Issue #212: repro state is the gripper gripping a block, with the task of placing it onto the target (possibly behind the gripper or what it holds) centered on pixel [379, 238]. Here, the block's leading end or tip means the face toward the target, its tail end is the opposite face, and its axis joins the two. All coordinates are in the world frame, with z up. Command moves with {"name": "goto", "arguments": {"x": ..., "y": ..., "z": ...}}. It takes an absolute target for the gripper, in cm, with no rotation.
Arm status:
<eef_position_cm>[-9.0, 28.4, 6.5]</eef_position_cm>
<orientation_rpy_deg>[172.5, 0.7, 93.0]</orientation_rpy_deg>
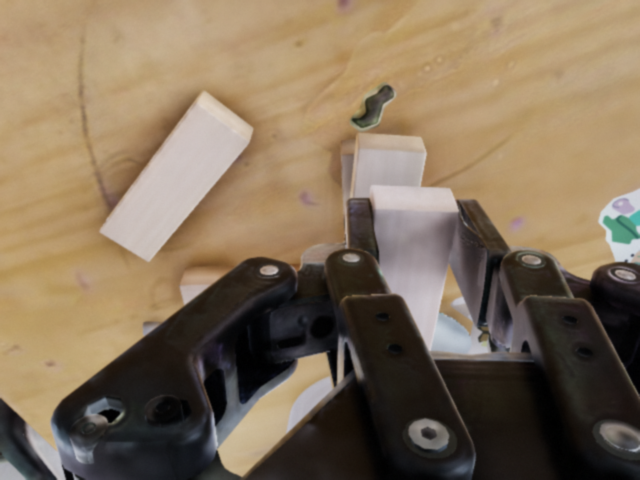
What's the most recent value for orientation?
[172.5, 0.7, 93.0]
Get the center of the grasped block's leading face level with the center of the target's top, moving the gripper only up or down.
{"name": "goto", "arguments": {"x": -9.0, "y": 28.4, "z": 3.4}}
